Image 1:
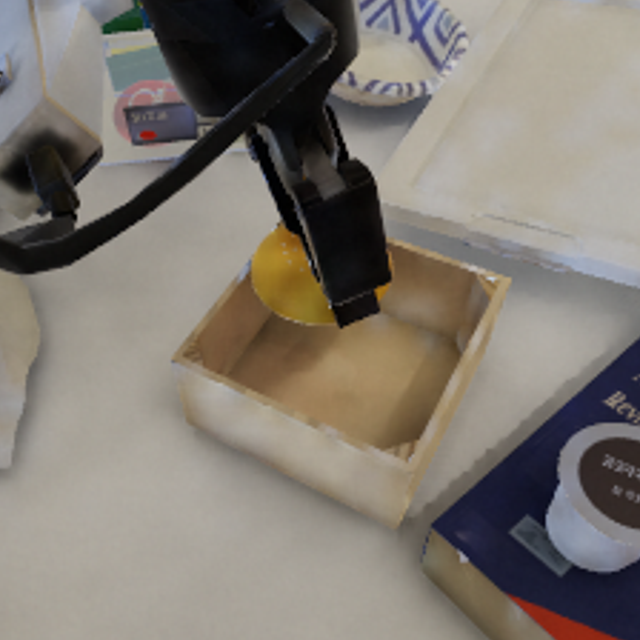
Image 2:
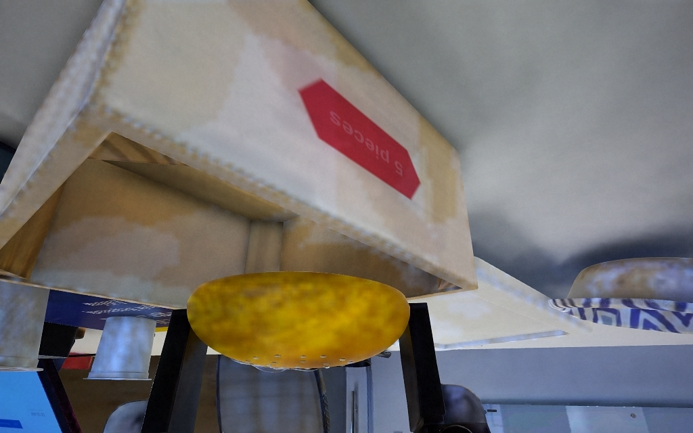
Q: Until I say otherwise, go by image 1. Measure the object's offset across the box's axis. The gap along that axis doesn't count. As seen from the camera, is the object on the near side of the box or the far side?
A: far
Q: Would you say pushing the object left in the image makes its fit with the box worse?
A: Yes
